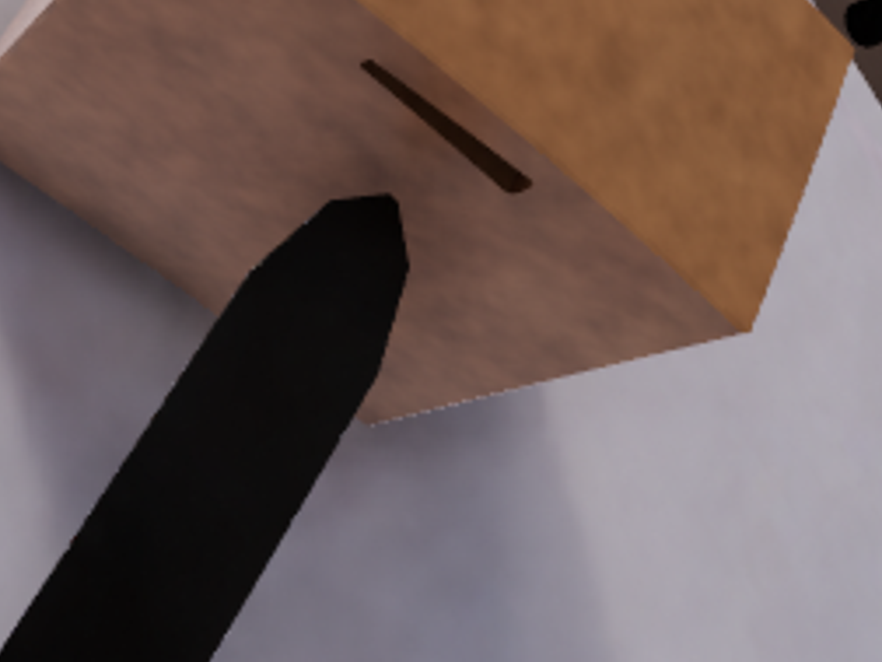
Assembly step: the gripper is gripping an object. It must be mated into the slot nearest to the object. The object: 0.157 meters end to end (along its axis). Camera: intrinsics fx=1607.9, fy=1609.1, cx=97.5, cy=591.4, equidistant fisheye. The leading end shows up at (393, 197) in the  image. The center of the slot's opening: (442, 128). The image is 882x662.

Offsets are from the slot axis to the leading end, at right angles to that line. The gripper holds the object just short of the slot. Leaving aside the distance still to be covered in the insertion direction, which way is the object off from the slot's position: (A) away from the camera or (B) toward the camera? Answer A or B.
A
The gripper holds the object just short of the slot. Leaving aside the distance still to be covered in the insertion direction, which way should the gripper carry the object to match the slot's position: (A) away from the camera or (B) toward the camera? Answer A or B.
B
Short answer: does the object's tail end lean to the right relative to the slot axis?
No
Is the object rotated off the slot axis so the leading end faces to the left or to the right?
Right
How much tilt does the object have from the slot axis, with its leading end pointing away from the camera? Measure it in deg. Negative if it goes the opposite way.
-0.6
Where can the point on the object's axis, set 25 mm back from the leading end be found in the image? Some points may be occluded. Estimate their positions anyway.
(263, 402)
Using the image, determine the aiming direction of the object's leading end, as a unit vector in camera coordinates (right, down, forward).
[0.53, -0.82, 0.20]
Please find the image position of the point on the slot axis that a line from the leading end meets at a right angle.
(429, 153)
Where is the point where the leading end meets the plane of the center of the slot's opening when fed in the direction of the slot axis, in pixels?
(406, 172)
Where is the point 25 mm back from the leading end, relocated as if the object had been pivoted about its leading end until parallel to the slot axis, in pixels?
(278, 409)
